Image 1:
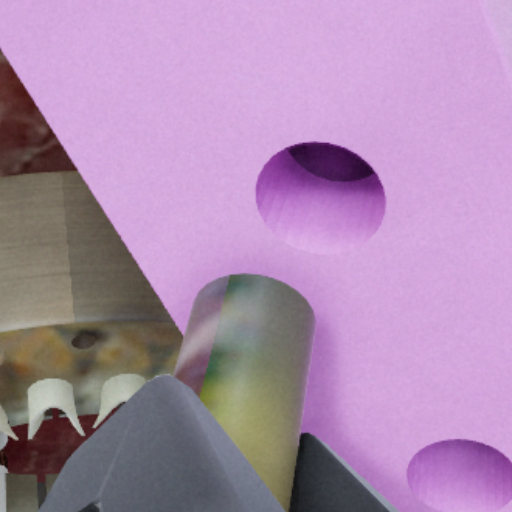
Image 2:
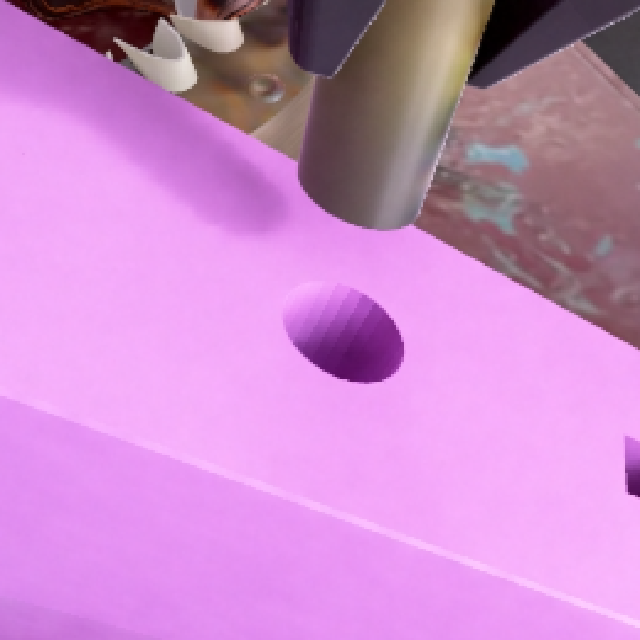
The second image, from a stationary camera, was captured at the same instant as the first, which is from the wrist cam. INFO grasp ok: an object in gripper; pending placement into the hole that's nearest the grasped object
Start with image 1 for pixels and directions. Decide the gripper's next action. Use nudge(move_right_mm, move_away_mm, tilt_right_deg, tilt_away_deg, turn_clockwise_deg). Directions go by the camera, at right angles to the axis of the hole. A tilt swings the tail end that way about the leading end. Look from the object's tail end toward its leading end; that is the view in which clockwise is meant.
nudge(3.1, -8.6, -4, -8, 0)
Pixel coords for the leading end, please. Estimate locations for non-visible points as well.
(254, 316)
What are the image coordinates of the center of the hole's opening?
(319, 200)
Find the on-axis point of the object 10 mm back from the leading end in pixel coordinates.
(238, 391)
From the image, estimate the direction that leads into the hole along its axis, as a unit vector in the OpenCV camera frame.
[0.18, -0.56, 0.81]
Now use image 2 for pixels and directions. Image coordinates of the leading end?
(360, 190)
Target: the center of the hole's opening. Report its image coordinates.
(345, 330)
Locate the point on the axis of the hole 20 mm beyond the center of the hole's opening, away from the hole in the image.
(423, 195)
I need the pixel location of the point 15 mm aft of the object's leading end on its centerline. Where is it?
(399, 49)
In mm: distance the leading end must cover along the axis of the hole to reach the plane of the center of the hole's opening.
12 mm
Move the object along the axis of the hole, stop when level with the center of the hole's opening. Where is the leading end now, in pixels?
(321, 268)
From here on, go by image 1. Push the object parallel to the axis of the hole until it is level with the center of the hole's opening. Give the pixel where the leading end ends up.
(275, 252)
